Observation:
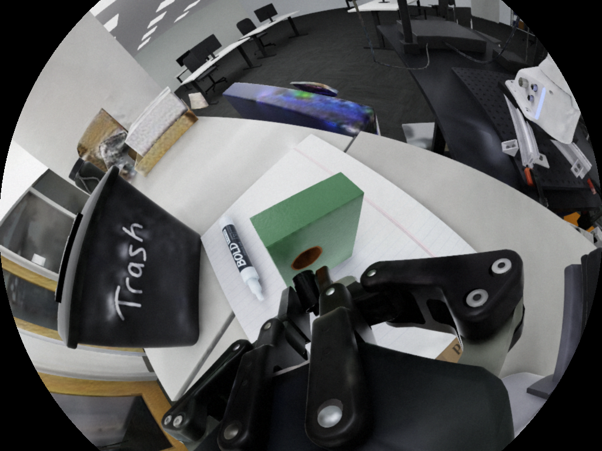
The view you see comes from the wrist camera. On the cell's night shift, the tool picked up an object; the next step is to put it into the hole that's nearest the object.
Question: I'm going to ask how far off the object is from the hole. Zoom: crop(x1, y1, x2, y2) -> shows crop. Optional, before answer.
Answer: crop(250, 220, 360, 330)
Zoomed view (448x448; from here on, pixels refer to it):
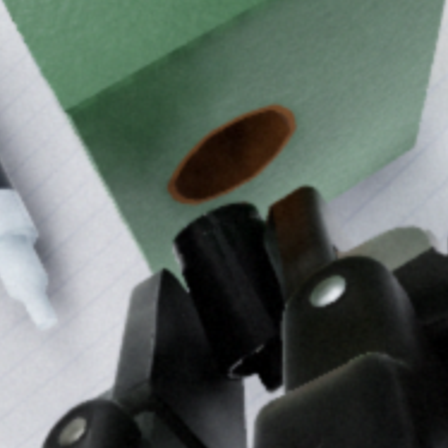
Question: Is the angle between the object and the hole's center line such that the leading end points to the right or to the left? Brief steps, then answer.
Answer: Leading end at (214, 227)
20 mm back along its center line: (271, 336)
If it were straight, that would be at (282, 329)
The difference has a component of 12.6 px to the left
At about 6.69 px/mm, that's 12.6 / 6.69 = 1.9 mm
Its back end leans asin(1.9 / 20) = 5° that way, so its leading end points to the right
Answer: right
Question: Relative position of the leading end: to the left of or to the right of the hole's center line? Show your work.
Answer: Leading end at (214, 227), hole at (233, 157)
Gap along the axis ≈ 8.7 mm
Pushed straight in, it lands at (186, 186)
Its miss has a component of 55.0 px to the left
Scale that way ≈ 6.13 px/mm
Offset = 55.0 / 6.13 = 9.0 mm
Answer: left
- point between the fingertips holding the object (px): (250, 281)
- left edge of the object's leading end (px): (172, 250)
